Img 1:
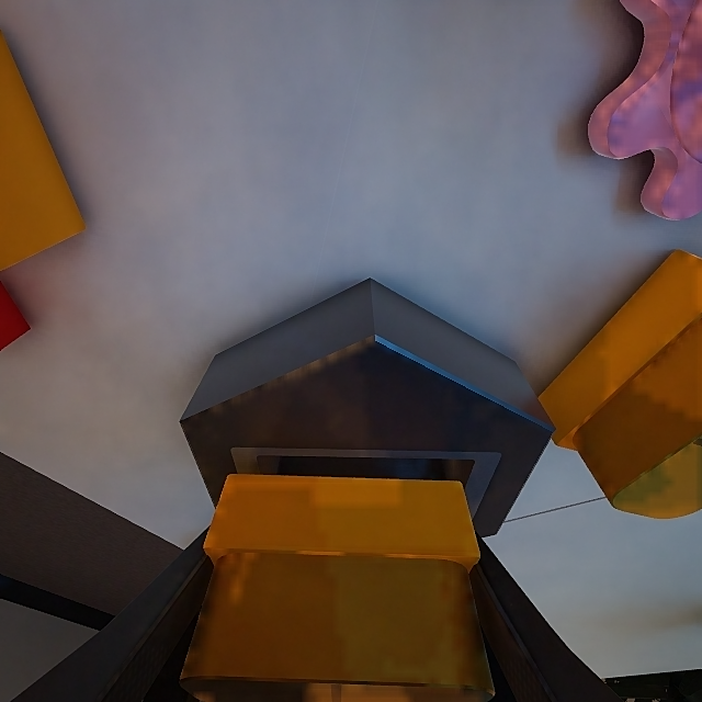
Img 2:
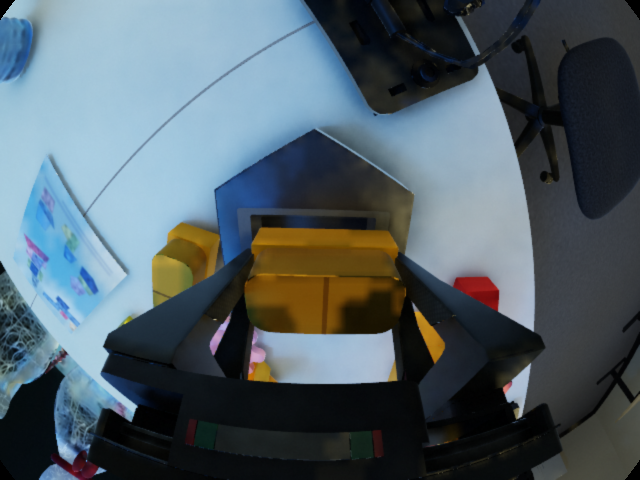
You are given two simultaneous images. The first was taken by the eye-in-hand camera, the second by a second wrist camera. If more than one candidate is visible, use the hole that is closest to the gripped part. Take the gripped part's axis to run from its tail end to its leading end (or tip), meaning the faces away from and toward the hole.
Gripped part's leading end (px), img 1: [344, 507]
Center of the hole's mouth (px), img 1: [363, 488]
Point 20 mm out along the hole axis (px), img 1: [365, 557]
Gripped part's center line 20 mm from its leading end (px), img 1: [341, 586]
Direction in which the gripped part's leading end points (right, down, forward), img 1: [0.02, -0.60, 0.80]
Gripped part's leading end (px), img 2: [323, 257]
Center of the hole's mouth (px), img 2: [312, 244]
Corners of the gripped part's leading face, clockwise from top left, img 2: [259, 227], [389, 230], [381, 283], [263, 281]
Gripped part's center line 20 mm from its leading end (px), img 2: [324, 279]
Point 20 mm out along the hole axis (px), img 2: [310, 264]
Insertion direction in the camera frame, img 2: [0.01, -0.42, 0.91]
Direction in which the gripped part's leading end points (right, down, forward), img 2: [0.00, -0.42, 0.91]
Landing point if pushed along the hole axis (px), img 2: [323, 250]
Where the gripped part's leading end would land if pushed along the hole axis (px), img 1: [344, 482]
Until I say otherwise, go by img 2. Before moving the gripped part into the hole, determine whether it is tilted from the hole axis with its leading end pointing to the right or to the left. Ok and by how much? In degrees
1 degree left
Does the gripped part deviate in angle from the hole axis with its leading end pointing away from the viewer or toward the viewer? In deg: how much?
1 degree away
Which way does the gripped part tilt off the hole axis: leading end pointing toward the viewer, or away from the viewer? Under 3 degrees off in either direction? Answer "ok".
ok
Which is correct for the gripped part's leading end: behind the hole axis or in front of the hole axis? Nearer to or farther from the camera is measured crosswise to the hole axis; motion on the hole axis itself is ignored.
Behind
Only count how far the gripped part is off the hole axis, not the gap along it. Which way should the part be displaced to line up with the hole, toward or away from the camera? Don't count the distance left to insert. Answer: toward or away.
toward
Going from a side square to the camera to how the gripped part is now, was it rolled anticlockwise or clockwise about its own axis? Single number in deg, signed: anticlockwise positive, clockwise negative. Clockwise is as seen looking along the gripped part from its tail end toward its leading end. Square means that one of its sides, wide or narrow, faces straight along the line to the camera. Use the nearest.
-3
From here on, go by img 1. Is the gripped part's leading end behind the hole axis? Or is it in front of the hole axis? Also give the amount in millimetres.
3 mm in front
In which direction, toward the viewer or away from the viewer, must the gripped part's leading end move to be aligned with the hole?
Away
